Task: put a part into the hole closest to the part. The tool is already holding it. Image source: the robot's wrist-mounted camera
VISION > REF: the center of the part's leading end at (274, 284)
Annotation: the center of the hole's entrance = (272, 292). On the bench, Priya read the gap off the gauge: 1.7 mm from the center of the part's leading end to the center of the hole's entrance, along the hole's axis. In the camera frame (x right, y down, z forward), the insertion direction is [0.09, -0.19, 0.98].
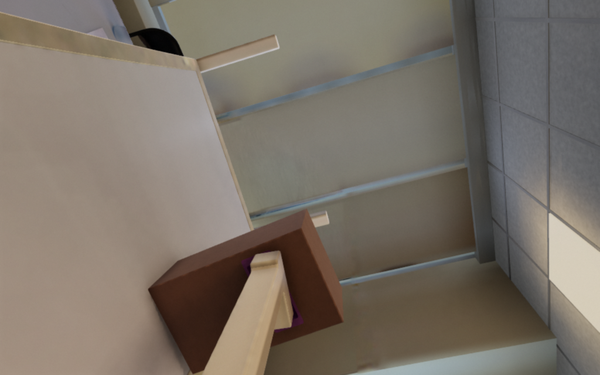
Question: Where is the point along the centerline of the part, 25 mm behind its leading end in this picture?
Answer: (268, 304)
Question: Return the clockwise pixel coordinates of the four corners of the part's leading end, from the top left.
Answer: (254, 253), (280, 249), (293, 313), (269, 317)
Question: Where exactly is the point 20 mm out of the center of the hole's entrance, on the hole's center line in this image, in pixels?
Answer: (267, 308)
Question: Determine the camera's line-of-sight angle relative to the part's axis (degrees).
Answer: 26.8
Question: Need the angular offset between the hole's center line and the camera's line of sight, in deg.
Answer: 28.7
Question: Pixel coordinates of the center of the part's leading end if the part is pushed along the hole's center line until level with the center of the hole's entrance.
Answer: (275, 282)
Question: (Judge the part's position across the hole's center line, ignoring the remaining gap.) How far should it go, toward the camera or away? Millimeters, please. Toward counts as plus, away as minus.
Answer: -6.6 mm
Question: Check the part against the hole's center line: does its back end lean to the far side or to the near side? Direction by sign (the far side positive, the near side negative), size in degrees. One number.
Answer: -0.6
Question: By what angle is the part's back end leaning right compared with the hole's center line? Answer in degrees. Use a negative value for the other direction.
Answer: 1.1
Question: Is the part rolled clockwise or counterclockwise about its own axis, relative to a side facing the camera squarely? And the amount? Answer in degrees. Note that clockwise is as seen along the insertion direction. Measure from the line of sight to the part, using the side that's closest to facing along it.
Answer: 27.4° counterclockwise
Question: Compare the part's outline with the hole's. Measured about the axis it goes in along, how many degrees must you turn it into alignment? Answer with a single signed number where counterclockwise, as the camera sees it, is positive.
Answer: +12.7 degrees
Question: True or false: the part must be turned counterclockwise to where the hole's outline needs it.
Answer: True
